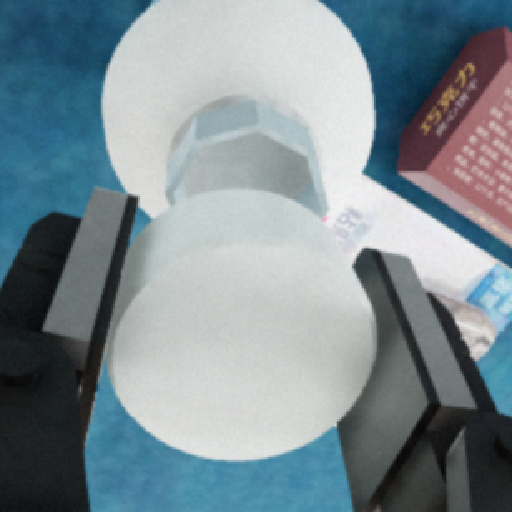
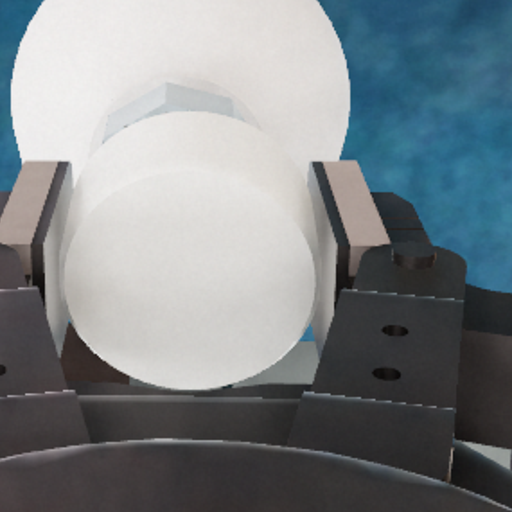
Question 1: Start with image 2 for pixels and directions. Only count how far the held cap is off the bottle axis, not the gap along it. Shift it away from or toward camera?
Away

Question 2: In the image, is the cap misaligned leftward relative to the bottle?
No

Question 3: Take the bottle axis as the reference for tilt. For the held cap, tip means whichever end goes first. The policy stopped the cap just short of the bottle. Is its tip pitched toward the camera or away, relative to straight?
Its tip is pitched toward the camera.
